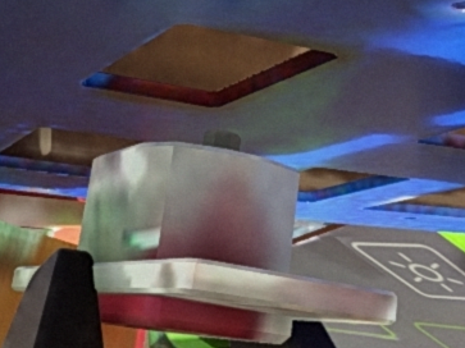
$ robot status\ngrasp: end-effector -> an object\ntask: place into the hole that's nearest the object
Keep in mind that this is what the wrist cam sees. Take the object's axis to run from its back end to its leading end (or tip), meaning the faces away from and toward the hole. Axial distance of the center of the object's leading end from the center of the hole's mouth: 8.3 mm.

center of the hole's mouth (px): (199, 70)
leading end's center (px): (196, 140)
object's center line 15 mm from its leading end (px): (179, 269)
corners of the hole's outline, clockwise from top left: (77, 83), (179, 22), (342, 54), (215, 105)

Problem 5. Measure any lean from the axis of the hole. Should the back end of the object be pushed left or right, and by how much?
Right, 4°

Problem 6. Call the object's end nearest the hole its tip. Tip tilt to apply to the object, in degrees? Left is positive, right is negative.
+4°

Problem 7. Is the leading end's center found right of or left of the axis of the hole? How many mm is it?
0.1 mm right

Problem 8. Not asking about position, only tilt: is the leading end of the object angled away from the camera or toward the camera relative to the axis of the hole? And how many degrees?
0°

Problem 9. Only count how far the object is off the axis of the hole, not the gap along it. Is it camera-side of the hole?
No.

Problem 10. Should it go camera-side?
Yes.
